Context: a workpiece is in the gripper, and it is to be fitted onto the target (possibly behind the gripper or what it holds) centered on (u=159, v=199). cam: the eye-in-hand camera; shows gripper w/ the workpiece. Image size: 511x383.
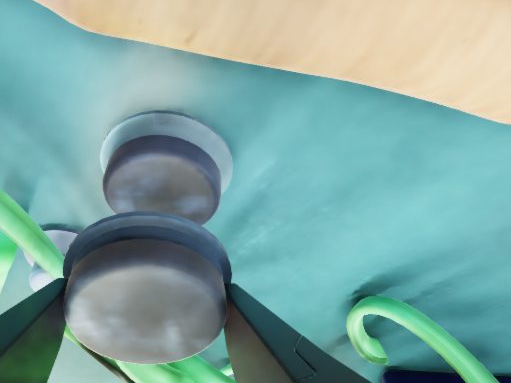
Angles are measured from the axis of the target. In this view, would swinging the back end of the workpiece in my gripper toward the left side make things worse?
No
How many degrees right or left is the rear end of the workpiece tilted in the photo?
5° right.
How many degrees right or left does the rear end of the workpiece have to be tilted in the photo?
5° left.
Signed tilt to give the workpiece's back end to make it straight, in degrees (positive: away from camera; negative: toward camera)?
+8°
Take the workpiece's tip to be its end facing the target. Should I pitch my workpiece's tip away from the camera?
No.
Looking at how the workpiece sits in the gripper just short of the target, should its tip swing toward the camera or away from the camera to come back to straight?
Its tip should swing 8° toward the camera.
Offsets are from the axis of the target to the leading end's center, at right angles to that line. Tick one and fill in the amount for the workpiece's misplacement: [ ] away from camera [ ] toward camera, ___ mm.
Away from camera, 4.5 mm
